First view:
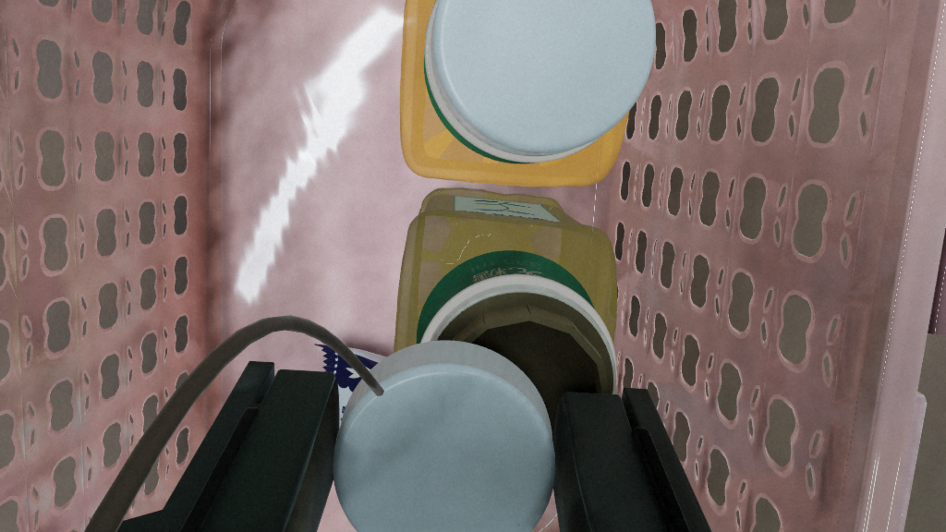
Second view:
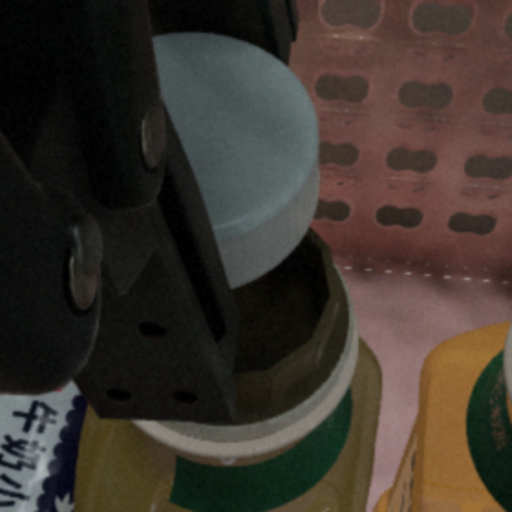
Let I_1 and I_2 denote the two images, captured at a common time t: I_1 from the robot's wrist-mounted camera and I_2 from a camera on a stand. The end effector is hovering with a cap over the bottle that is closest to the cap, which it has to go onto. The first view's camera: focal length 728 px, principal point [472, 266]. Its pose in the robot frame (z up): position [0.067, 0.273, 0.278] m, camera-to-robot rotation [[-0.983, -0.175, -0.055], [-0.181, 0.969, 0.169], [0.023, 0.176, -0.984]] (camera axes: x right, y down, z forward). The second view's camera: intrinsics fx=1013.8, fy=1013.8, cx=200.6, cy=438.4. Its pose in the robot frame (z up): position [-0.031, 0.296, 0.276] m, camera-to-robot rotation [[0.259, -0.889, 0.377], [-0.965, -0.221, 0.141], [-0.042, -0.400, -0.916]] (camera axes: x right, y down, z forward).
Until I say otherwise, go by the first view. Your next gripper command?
Move the cap 15.1 mm right and 5.1 mm closer to the camera. Then slide it straight on.
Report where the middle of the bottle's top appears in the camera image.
[523, 400]
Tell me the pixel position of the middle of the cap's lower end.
[446, 440]
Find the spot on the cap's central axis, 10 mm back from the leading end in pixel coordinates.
[444, 465]
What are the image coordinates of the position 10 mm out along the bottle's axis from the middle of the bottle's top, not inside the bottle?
[528, 420]
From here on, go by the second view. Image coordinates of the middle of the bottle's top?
[226, 283]
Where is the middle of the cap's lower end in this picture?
[188, 187]
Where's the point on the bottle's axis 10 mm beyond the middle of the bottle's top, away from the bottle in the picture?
[224, 244]
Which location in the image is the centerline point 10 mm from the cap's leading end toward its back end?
[184, 142]
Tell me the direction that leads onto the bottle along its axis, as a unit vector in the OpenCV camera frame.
[0.04, 0.40, 0.92]
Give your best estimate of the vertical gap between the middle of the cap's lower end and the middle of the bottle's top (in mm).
3.2
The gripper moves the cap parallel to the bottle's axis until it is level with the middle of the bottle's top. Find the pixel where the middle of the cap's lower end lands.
[190, 200]
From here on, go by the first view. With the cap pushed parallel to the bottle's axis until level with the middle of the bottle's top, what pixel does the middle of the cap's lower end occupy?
[446, 433]
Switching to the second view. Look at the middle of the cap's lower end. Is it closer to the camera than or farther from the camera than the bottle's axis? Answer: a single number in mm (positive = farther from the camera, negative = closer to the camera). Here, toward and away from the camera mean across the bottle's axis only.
+15.3
